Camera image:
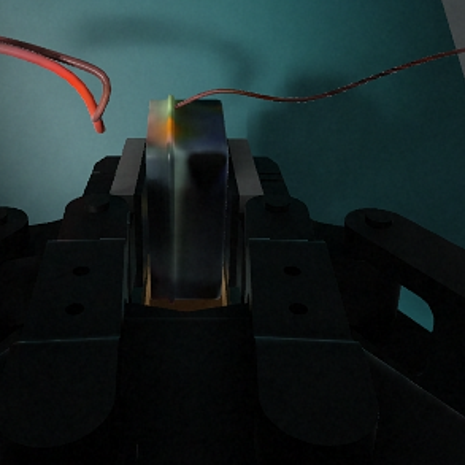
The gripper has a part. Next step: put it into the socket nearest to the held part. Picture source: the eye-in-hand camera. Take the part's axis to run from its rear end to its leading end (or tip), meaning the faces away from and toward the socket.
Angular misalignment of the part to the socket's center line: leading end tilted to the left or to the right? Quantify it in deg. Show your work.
Leading end at (184, 271)
50 mm back along its center line: (185, 109)
If it were straight, that would be at (183, 96)
The difference has a component of 1.6 px to the right
At about 4.36 px/mm, that's 1.6 / 4.36 = 0.4 mm
Its rear end leans asin(0.4 / 50) = 0° that way
=> 0 degrees
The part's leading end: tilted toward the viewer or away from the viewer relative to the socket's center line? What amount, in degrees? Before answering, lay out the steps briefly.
If it were straight, the part would be seen about 53° from end-on
It's seen about 46° from end-on
Its rear end leans 53 - 46 = 7° toward the viewer, so its leading end points away from the viewer
=> 7 degrees away
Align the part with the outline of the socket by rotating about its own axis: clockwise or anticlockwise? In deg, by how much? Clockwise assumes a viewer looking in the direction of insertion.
1 degree clockwise
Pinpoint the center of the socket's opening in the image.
(185, 286)
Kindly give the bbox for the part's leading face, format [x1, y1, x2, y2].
[151, 239, 219, 308]
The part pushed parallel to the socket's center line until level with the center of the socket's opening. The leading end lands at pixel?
(185, 287)
